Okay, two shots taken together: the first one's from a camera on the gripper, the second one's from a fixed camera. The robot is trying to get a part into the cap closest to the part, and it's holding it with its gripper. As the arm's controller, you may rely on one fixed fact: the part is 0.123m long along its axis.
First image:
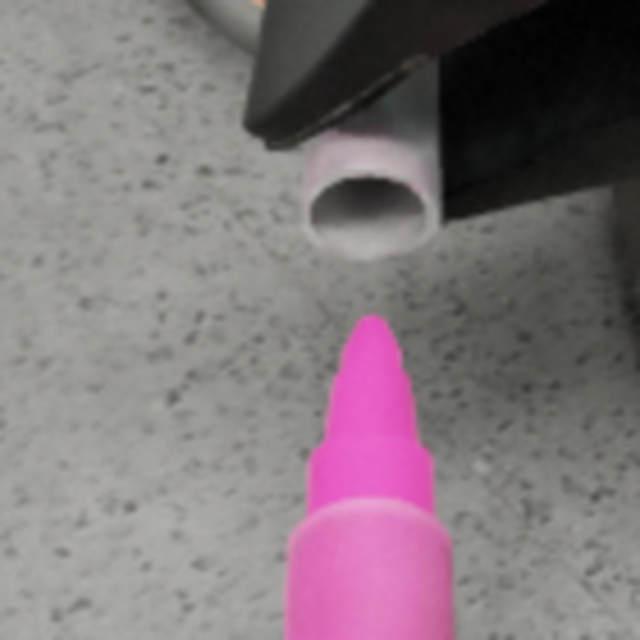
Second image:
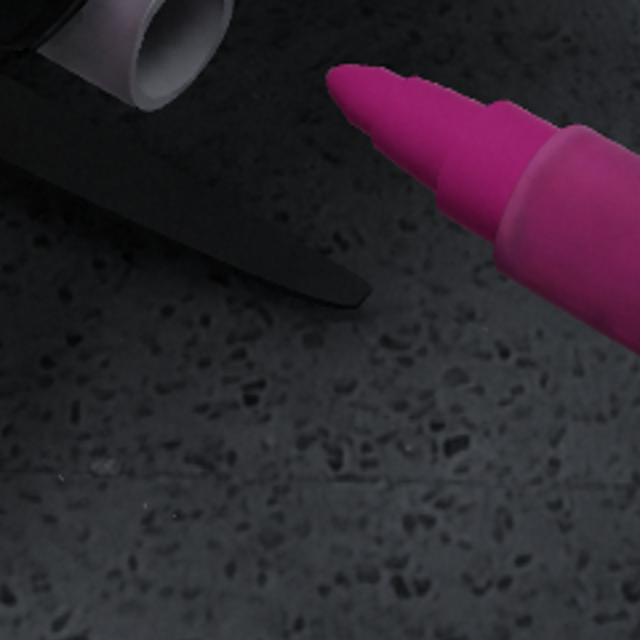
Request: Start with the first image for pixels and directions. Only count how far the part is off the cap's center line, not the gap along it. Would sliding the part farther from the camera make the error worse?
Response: No
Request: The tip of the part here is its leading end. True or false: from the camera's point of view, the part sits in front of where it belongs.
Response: True
